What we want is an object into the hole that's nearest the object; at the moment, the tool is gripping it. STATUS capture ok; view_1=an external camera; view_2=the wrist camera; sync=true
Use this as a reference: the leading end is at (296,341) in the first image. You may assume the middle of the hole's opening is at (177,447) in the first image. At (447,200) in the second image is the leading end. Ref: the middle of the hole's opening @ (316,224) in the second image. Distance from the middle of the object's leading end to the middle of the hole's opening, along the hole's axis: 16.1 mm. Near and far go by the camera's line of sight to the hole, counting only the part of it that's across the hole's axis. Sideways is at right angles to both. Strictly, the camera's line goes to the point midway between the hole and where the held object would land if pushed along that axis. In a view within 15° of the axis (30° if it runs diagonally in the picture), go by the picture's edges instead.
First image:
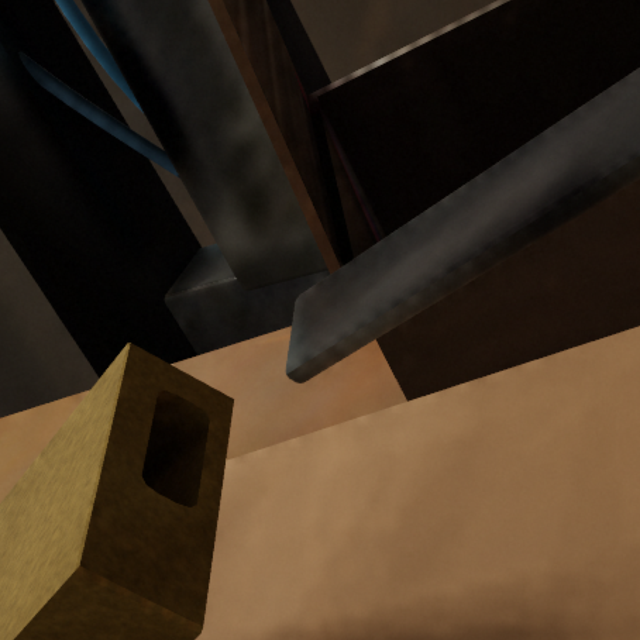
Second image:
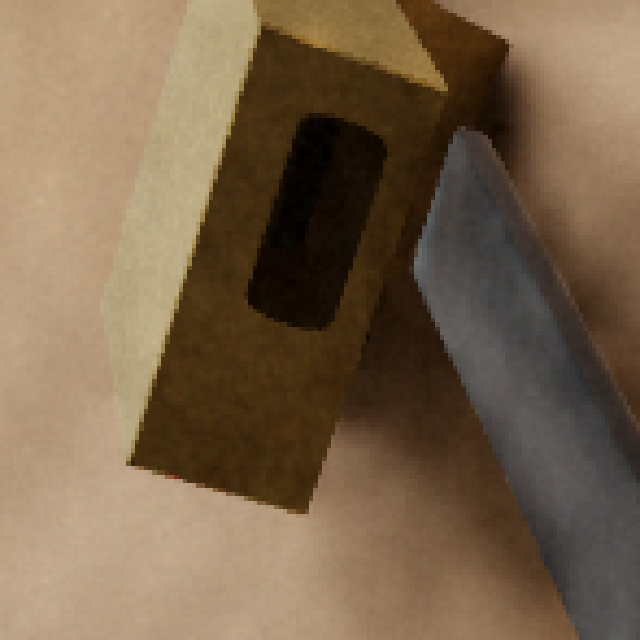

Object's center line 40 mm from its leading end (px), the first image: (558,173)
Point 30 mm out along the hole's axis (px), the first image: (318,287)
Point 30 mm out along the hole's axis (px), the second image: (361,341)
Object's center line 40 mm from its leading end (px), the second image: (586,485)
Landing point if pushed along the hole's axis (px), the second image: (417,145)
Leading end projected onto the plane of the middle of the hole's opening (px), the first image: (224,420)

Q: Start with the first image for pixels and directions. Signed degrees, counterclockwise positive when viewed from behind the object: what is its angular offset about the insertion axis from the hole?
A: +4

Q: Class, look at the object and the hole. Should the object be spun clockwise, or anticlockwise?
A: clockwise

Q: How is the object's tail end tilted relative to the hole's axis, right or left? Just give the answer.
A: Right

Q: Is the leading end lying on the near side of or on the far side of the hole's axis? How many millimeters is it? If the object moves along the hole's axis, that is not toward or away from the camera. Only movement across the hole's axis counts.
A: Far side, 10.4 mm

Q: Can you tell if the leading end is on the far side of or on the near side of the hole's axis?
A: Far side

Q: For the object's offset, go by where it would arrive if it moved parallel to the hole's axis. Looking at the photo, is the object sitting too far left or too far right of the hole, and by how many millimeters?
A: Too far right, 2.2 mm

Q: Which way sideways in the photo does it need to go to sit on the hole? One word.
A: left

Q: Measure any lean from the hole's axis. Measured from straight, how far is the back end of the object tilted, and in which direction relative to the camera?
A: 6°, toward the camera

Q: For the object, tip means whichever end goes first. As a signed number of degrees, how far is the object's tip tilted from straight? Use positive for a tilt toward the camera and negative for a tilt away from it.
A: -6°

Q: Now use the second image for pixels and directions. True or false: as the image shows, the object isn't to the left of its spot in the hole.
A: True

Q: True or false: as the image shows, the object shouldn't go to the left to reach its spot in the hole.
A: False

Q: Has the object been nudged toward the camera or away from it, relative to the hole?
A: Toward it

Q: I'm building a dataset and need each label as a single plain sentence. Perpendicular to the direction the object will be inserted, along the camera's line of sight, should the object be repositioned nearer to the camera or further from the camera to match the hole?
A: It should be repositioned further from the camera.
